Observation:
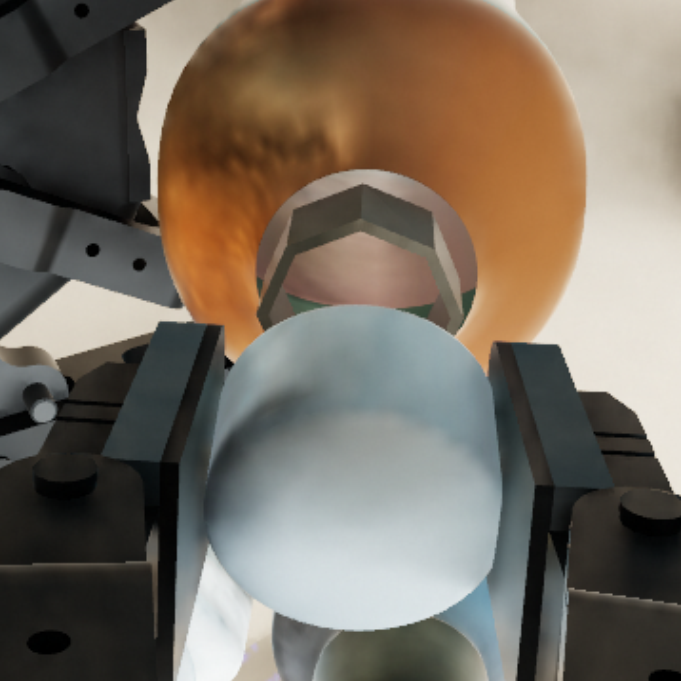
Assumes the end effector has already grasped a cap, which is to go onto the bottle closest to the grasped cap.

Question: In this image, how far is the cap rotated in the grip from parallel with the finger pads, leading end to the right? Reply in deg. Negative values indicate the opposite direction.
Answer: -0.2
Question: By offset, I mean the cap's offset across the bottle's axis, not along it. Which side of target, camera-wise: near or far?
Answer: Far.
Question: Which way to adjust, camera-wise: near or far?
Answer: Near.
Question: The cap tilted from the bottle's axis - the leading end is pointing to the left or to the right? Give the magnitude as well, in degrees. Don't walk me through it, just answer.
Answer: 0.7° left
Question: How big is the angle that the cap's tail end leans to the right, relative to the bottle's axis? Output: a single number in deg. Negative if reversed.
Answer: 0.7
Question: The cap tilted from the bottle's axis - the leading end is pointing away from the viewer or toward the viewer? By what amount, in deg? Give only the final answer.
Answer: 12.1° toward
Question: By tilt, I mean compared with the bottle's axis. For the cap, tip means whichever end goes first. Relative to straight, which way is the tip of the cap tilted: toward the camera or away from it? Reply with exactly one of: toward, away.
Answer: toward
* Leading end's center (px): (357, 414)
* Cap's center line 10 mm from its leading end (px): (355, 477)
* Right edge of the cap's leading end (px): (496, 421)
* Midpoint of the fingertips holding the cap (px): (352, 442)
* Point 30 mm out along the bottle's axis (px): (353, 435)
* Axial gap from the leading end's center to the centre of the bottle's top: 18.6 mm
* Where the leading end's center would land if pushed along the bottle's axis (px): (361, 344)
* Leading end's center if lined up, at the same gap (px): (356, 384)
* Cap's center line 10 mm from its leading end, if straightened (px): (355, 459)
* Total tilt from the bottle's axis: 12.1°
